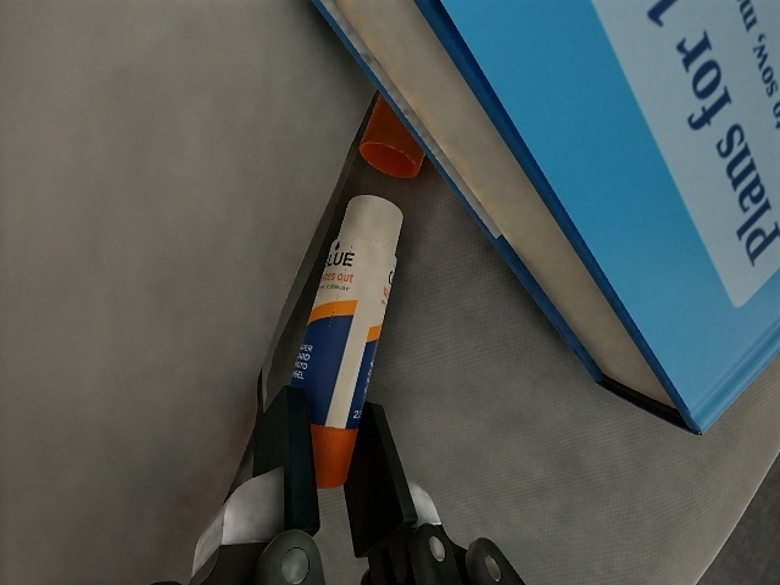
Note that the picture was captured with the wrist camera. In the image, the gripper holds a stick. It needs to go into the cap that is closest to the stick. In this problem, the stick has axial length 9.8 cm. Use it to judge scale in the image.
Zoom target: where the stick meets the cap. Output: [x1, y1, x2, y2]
[140, 90, 540, 490]
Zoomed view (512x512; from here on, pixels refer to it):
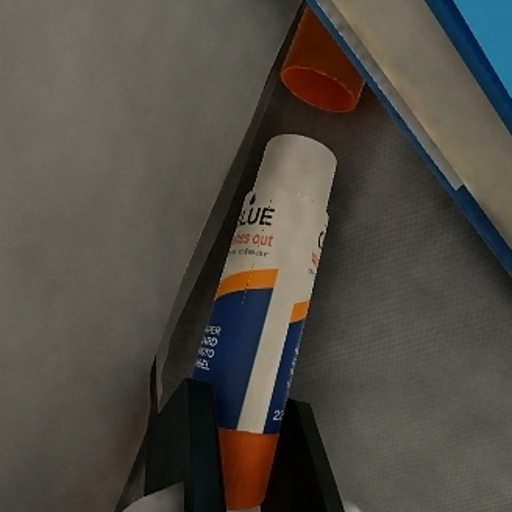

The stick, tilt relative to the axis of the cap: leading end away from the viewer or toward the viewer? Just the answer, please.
away

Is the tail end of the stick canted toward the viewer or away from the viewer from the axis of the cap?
toward

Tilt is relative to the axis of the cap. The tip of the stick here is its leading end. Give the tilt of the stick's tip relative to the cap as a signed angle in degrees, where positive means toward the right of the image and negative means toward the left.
-5°

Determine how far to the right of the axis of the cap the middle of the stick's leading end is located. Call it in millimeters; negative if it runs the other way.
3

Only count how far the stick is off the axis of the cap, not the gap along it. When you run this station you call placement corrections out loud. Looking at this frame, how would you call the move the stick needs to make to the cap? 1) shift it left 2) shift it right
1

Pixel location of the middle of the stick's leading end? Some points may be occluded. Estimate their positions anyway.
x=301, y=156

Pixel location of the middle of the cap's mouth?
x=318, y=91

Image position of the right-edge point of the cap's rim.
x=352, y=106

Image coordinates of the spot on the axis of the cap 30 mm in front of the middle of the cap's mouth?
x=285, y=175

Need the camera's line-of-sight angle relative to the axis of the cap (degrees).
67

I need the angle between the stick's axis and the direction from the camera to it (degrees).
59

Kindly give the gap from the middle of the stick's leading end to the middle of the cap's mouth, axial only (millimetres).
22

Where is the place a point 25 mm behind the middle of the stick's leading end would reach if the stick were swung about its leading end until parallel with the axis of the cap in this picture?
x=273, y=228

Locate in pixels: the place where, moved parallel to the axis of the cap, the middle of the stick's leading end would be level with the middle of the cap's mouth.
x=325, y=93
